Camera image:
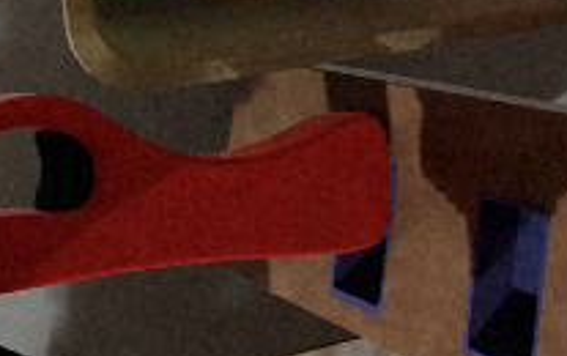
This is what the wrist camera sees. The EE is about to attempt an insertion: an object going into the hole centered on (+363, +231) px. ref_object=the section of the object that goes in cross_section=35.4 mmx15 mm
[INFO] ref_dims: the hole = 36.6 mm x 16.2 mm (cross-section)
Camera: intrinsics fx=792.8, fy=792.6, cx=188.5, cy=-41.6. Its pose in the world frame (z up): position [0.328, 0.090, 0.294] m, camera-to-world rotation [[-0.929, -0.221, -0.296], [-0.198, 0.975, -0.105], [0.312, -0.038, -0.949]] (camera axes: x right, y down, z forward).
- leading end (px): [370, 176]
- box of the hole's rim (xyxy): [332, 159, 394, 307]
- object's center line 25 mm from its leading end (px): [312, 179]
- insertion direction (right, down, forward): [0.76, 0.15, 0.63]
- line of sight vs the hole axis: 38 degrees
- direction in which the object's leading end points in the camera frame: [0.76, 0.14, 0.64]
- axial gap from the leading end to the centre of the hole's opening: 0 mm
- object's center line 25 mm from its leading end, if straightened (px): [312, 178]
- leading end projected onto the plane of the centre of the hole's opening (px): [371, 176]
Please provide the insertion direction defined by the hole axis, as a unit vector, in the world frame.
[-0.93, -0.07, -0.37]
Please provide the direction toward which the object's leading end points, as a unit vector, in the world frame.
[-0.92, -0.08, -0.37]
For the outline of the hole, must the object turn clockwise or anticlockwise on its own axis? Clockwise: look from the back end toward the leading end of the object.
clockwise
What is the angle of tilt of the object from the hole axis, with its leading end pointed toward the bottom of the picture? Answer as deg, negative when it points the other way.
-1
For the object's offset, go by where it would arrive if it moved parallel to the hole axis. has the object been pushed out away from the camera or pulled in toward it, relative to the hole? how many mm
pulled in toward the camera, 5 mm
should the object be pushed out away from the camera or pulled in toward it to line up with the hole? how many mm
pushed out away from the camera, 5 mm
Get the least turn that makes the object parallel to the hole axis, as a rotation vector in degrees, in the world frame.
[0, 0, -1]
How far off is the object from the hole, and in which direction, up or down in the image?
14 mm up
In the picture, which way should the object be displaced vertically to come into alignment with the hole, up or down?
Down
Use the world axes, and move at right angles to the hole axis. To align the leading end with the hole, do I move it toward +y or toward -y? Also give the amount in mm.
15 mm +y
